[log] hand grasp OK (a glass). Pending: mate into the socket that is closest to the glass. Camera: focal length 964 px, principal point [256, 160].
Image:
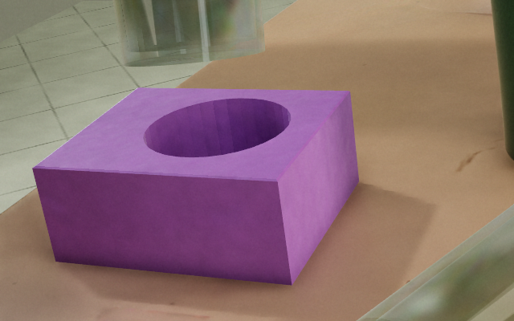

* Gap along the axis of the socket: 34 mm
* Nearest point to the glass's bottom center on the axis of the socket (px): [205, 54]
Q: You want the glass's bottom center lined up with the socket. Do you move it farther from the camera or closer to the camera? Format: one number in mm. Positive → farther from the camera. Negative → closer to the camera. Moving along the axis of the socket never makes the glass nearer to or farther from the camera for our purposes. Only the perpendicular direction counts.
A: 2
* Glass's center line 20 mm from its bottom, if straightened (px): [186, 12]
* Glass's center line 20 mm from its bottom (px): [189, 10]
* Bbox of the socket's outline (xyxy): [144, 98, 290, 157]
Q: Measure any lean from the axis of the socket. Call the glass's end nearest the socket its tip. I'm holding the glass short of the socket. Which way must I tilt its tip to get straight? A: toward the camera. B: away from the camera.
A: B
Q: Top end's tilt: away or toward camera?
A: away
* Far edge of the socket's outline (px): [212, 100]
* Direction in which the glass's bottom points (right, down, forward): [0.10, 0.98, 0.18]
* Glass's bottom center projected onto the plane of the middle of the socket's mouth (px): [206, 129]
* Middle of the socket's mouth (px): [217, 125]
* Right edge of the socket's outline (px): [290, 113]
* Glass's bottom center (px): [194, 57]
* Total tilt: 14°
